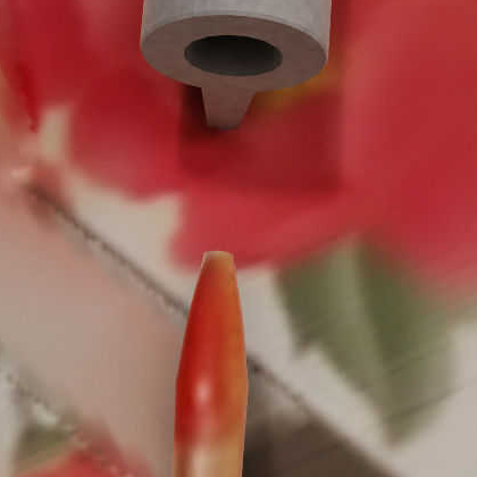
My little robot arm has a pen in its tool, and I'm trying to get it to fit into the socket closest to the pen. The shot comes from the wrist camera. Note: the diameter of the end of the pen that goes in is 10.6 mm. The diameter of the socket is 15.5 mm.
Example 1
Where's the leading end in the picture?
x=218, y=254

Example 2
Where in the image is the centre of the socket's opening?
x=233, y=56

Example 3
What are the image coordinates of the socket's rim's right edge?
x=283, y=59

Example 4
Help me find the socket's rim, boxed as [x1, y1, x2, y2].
[183, 34, 283, 76]

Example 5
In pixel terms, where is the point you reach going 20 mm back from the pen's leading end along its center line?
x=211, y=387

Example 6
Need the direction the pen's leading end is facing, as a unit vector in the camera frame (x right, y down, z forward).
[0.06, -0.97, 0.23]

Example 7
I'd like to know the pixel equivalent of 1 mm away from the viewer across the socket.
2.6

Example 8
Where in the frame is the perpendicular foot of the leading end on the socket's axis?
x=218, y=258

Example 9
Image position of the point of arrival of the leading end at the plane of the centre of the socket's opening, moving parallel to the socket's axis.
x=233, y=49

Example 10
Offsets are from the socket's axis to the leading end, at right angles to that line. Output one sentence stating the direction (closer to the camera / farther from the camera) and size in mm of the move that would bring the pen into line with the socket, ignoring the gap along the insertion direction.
Move it 2.7 mm farther from the camera.

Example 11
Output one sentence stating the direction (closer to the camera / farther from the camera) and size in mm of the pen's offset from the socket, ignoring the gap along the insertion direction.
The pen is 2.7 mm closer to the camera.

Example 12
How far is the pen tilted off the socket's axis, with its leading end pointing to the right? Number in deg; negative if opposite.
-1

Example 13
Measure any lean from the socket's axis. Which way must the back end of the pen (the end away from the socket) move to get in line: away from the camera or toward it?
Away from the camera

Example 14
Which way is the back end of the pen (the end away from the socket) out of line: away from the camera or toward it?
Toward it
